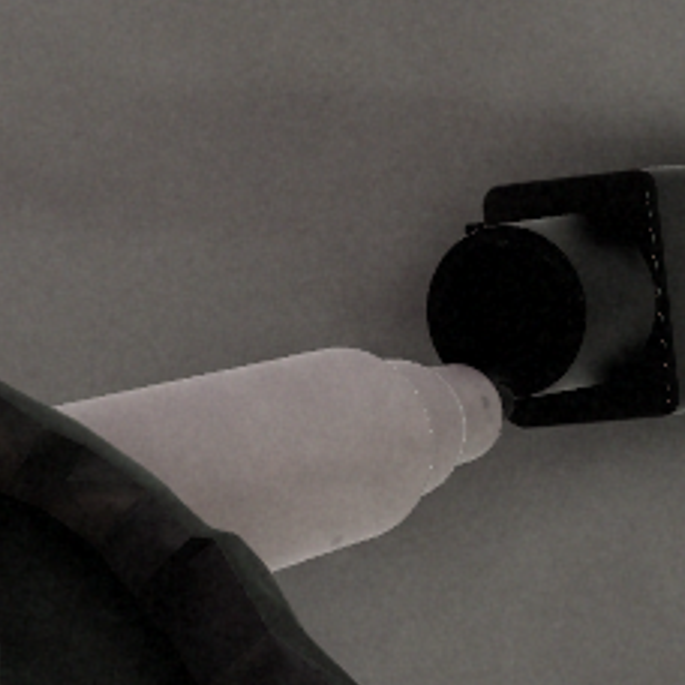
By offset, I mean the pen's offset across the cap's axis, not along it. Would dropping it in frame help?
No
